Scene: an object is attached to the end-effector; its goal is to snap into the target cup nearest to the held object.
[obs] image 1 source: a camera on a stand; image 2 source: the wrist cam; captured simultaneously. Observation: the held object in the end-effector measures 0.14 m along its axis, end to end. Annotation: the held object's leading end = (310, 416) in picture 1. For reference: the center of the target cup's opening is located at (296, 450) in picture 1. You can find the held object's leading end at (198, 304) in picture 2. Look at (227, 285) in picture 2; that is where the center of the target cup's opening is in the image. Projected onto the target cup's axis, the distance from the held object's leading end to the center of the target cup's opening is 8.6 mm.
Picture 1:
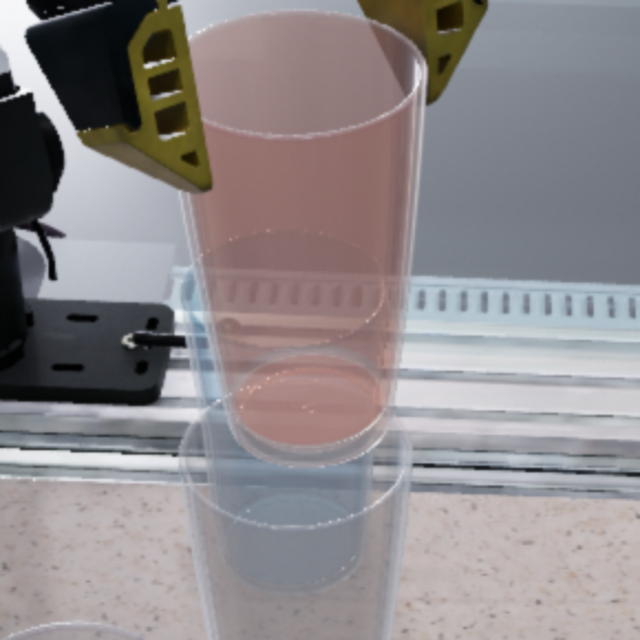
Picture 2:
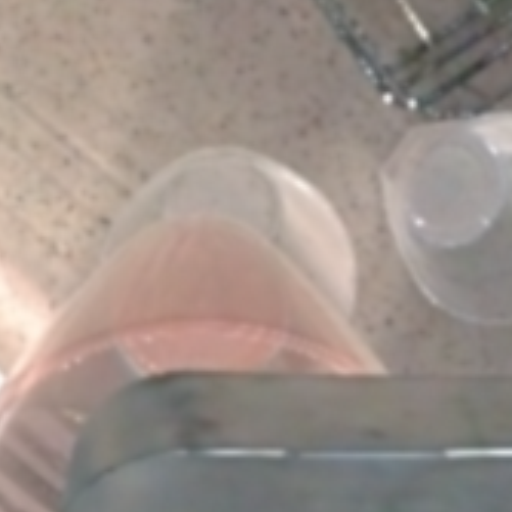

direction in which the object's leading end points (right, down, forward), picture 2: [0.00, -0.18, 0.98]
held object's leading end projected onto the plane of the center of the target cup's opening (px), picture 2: (198, 296)

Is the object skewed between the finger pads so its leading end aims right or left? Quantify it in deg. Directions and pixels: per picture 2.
1.0° right
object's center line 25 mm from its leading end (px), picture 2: (198, 330)
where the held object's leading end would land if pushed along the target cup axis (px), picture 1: (310, 435)

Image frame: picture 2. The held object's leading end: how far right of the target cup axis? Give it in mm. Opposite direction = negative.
-9

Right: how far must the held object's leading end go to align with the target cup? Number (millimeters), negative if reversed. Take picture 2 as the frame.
9

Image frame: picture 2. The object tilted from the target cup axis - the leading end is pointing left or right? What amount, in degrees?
0.7° left
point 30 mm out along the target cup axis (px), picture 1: (294, 384)

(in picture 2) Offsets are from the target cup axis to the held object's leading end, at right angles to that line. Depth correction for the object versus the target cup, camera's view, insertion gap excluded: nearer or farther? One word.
nearer

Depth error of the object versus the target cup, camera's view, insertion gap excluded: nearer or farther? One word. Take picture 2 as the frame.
farther
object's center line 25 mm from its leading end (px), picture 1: (307, 361)

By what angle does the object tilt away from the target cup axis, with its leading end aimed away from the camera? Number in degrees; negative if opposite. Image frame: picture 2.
-0.9
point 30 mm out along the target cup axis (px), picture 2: (229, 313)
